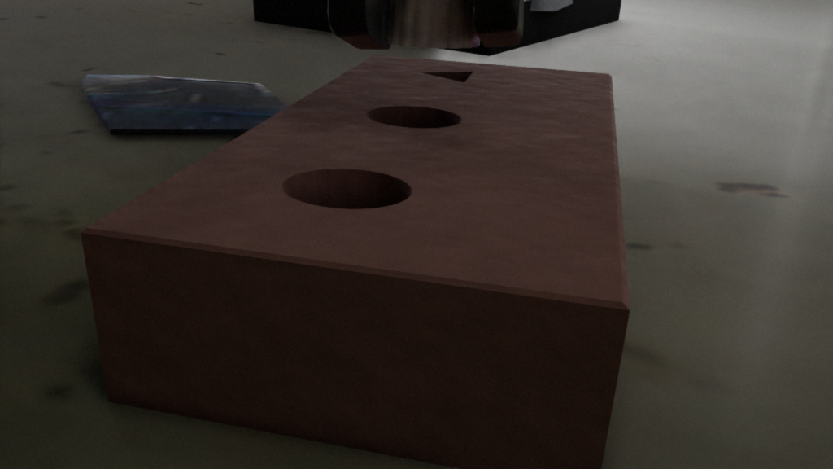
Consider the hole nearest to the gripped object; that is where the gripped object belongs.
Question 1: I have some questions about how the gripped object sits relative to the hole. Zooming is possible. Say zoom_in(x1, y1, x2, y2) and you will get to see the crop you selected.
zoom_in(280, 0, 550, 270)
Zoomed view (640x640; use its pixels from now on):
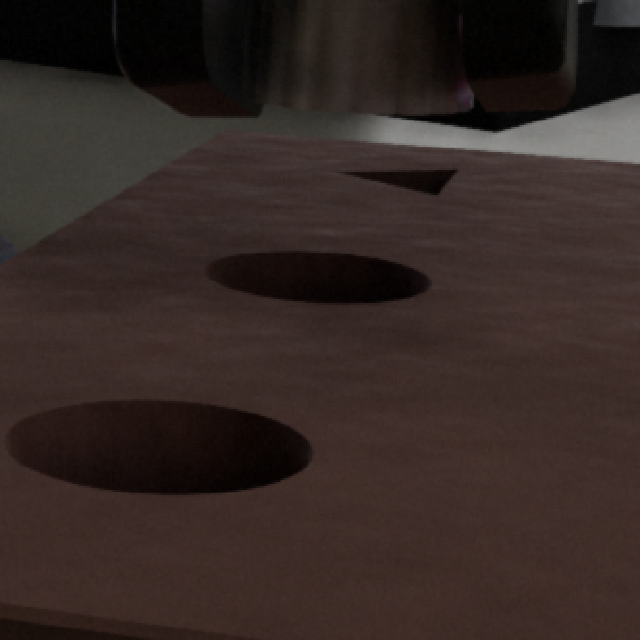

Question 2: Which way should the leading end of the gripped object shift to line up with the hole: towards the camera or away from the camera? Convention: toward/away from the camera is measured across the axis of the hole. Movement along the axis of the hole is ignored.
Away

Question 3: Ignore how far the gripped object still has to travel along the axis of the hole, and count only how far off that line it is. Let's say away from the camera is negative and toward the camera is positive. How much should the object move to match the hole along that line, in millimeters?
-10 mm

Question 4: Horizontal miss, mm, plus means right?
3 mm

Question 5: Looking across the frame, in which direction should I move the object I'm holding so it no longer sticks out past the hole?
To the left.

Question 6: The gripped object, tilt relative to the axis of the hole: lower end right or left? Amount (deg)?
0°

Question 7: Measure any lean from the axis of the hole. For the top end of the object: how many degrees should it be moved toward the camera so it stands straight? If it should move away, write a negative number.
+2°

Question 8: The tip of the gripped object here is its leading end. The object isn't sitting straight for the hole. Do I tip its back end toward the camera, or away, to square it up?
Toward
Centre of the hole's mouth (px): [317, 276]
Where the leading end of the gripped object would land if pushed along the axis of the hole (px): [345, 309]
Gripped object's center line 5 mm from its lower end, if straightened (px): [357, 35]
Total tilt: 2°
